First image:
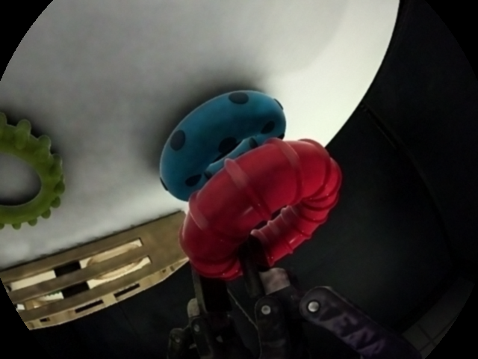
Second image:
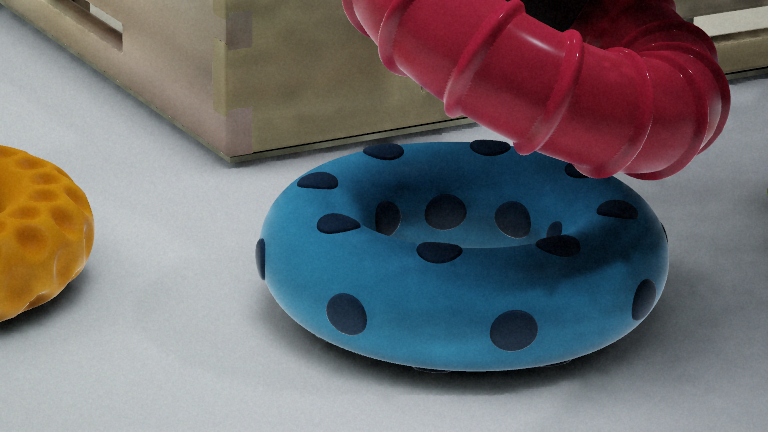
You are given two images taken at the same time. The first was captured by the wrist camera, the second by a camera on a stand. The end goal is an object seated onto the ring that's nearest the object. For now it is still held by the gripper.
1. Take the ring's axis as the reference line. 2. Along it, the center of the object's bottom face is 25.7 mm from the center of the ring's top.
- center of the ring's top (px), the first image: (239, 168)
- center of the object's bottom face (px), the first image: (255, 202)
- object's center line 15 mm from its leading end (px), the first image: (269, 221)
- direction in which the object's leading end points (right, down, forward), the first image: [-0.44, -0.61, 0.66]
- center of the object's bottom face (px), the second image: (505, 84)
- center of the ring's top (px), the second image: (467, 191)
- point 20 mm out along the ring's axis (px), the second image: (470, 111)
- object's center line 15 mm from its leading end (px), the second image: (535, 30)
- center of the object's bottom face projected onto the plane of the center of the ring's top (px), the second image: (501, 188)
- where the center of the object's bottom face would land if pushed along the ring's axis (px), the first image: (231, 169)
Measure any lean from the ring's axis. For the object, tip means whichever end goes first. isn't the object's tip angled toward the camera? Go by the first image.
no
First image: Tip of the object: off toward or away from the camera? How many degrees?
Away, 25°
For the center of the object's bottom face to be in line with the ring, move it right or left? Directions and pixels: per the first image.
right
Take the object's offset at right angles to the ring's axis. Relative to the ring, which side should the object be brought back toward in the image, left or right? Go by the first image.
Right
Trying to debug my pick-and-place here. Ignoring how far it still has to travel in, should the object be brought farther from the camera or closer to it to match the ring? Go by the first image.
Farther
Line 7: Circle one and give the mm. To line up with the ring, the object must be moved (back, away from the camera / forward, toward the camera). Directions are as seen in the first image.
Back, away from the camera, 7.6 mm
